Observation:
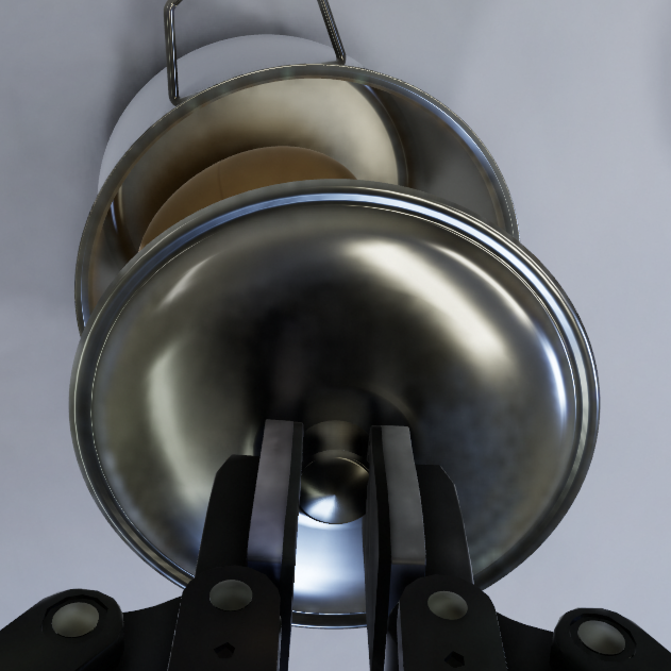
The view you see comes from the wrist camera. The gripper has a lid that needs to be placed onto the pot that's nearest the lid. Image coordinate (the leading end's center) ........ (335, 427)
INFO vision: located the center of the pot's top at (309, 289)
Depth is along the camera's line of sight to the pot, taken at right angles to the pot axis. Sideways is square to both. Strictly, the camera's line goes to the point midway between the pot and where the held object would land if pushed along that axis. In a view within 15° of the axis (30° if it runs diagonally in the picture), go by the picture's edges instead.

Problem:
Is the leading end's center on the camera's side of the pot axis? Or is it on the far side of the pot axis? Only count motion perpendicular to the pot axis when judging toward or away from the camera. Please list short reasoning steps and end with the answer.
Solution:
Leading end at (335, 427), pot at (309, 289)
Gap along the axis ≈ 31.1 mm
Pushed straight on, it lands at (304, 350)
Its miss has a component of 53.9 px away from the camera
Scale that way ≈ 4.19 px/mm
Offset = 53.9 / 4.19 = 12.9 mm
So: far side
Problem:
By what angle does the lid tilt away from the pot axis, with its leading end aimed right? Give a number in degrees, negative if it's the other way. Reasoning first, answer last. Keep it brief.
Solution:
Leading end at (335, 427)
10 mm back along its center line: (335, 460)
If it were straight, that would be at (347, 457)
The difference has a component of 12.3 px left
At about 5.78 px/mm, that's 12.3 / 5.78 = 2.1 mm
Its tail end leans asin(2.1 / 10) = 12° that way, so its leading end points right
So: +12
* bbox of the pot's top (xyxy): [73, 63, 520, 483]
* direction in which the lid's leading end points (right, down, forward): [-0.01, -0.39, 0.92]
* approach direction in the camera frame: [-0.22, -0.33, 0.92]
